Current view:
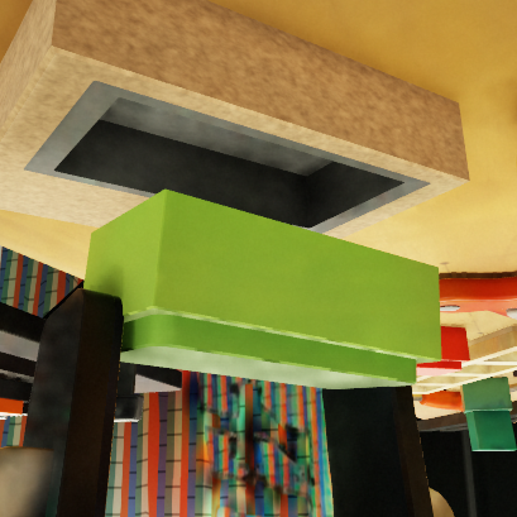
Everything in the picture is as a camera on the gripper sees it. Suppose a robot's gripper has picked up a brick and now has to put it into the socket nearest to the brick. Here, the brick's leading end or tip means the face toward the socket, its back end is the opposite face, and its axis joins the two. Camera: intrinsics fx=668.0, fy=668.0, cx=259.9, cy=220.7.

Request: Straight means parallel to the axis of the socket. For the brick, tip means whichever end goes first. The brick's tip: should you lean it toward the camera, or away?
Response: away
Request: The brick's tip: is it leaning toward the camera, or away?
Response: toward
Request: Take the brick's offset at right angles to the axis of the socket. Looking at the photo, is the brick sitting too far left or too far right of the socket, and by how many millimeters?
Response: Too far right, 7.2 mm
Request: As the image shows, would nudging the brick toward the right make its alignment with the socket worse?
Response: Yes
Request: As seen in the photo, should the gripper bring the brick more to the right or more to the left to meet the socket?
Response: It should bring it more to the left.
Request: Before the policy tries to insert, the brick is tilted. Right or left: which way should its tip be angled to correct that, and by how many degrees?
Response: Left, 4 degrees
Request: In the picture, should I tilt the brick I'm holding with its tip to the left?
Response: Yes
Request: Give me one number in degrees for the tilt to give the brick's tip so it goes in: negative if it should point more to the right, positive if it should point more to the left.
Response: +4°
